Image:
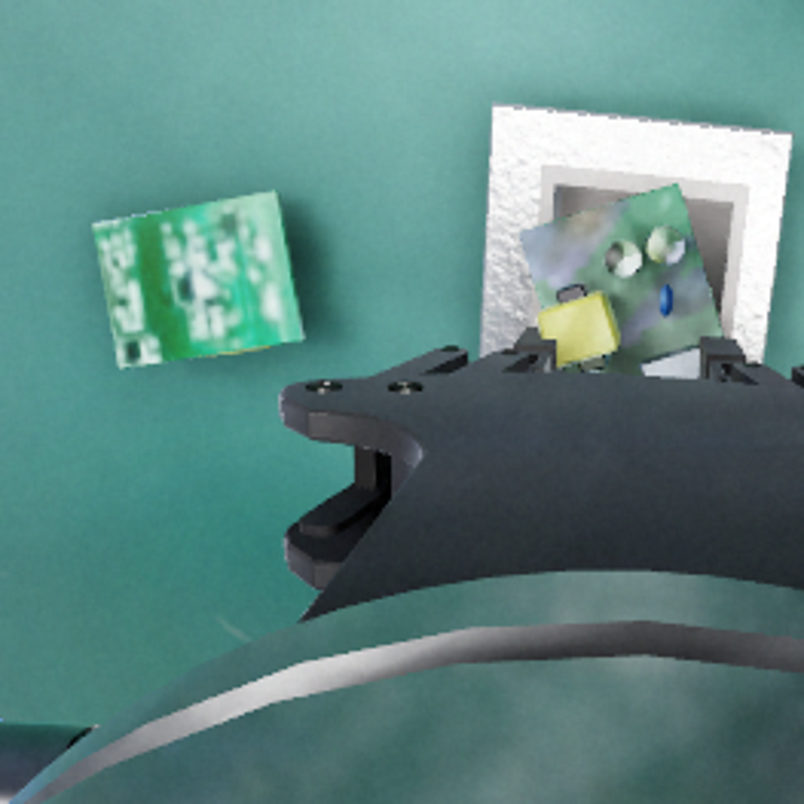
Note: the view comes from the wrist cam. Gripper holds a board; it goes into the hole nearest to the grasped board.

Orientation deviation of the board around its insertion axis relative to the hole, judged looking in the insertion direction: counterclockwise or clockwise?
counterclockwise
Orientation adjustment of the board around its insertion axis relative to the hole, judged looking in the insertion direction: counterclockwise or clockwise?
clockwise
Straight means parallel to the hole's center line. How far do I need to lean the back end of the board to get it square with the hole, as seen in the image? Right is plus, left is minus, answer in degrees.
-5°
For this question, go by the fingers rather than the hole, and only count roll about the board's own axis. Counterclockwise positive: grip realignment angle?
-20°
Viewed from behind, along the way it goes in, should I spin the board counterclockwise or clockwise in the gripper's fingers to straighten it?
clockwise
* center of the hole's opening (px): [633, 308]
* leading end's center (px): [631, 314]
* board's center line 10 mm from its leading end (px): [631, 317]
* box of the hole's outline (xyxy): [538, 183, 734, 427]
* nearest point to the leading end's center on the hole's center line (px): [630, 314]
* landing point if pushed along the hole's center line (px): [633, 308]
